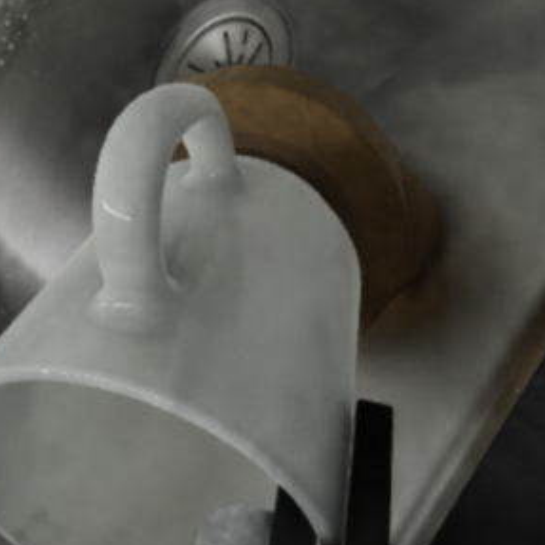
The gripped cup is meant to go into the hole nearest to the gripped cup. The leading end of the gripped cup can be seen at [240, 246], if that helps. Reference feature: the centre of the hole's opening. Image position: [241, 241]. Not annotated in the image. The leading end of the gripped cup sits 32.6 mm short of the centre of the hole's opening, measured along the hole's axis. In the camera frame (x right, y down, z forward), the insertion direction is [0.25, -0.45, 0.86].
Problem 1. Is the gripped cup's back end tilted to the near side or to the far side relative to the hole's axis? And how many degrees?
6 degrees to the far side
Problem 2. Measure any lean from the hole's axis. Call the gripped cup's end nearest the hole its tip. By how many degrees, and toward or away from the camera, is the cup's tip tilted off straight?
6 degrees, toward the camera.
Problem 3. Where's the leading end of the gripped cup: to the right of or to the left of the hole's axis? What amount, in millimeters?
0.6 mm right
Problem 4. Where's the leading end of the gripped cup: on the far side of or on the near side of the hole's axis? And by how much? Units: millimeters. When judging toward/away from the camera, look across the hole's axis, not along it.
18.4 mm to the near side
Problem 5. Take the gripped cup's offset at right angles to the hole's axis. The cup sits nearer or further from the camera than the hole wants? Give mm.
Nearer, 18.4 mm.
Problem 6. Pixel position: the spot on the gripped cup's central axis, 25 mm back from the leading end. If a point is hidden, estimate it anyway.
[219, 297]
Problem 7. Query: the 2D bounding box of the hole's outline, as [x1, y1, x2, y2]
[148, 147, 341, 321]
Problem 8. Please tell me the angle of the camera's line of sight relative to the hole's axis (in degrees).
31
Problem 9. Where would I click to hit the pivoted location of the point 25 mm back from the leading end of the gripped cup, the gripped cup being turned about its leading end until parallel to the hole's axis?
[221, 289]
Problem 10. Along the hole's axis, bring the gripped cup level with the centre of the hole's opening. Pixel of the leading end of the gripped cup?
[259, 203]
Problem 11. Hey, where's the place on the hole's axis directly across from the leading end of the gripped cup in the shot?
[220, 288]
